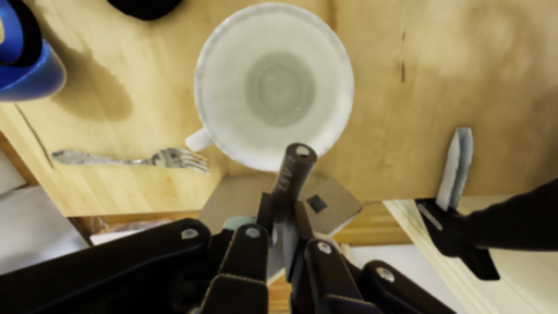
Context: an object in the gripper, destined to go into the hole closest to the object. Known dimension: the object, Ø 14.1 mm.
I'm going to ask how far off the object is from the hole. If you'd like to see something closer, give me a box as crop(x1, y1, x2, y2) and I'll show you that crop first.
crop(200, 180, 320, 300)
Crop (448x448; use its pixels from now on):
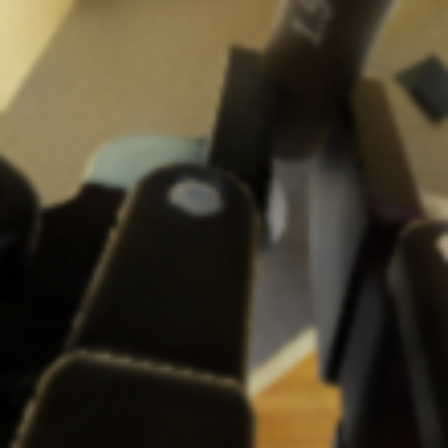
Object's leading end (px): (286, 124)
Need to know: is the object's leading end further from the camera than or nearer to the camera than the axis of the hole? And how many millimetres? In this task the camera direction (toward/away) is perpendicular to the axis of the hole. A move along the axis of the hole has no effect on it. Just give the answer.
6.8 mm further
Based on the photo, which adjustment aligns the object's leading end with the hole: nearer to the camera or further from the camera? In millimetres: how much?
6.8 mm nearer
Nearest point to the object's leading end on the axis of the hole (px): (249, 152)
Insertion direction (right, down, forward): [-0.20, 0.73, 0.66]
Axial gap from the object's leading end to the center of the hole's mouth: 18.4 mm
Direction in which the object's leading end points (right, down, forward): [-0.22, 0.72, 0.65]
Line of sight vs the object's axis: 32.7°
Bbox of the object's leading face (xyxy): [243, 86, 329, 166]
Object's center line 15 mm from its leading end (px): (308, 71)
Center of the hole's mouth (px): (233, 205)
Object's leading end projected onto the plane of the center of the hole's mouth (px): (267, 178)
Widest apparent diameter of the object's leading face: 88 px
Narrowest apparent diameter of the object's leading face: 76 px
